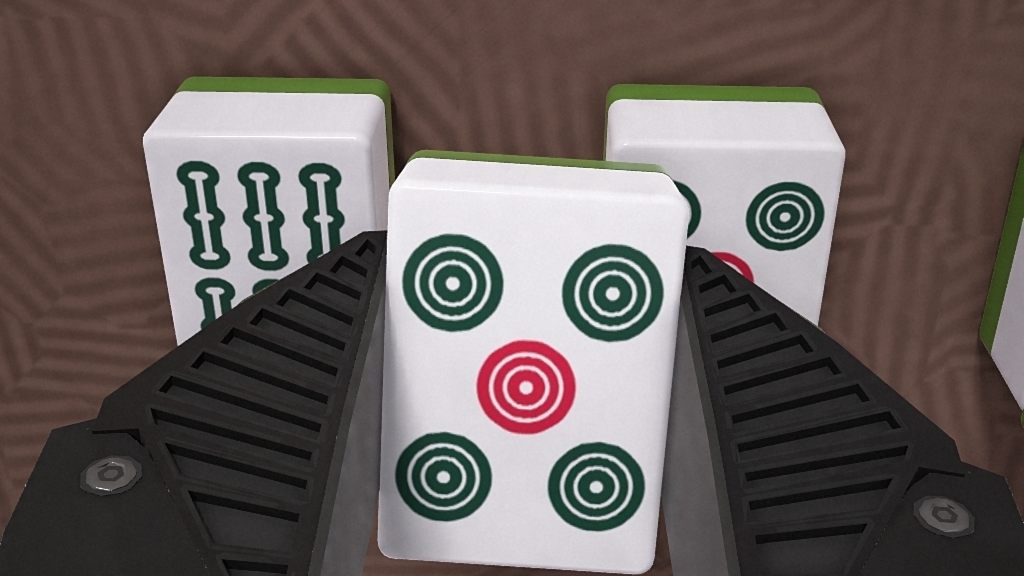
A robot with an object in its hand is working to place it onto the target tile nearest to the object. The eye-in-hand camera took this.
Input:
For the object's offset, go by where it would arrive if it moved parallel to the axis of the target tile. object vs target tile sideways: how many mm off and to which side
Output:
28.7 mm, left
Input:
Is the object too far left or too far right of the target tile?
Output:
left
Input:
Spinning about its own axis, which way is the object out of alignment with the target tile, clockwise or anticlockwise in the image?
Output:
It's out clockwise.
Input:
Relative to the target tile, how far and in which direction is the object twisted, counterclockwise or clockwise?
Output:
It's twisted 2.7° clockwise.
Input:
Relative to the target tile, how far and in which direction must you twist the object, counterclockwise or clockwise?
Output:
Twist it 2.7° counterclockwise.
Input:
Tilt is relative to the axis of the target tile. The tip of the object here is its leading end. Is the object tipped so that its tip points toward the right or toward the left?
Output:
Its tip points toward the left.
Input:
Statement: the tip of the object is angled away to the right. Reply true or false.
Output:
false
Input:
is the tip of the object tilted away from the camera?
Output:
yes
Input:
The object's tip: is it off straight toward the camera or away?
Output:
Away, by 15.4°.
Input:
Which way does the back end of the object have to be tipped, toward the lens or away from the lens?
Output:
Away from the lens
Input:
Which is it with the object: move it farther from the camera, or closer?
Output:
Move it farther from the camera, 9.7 mm.
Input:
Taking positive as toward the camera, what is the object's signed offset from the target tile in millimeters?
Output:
+9.7 mm
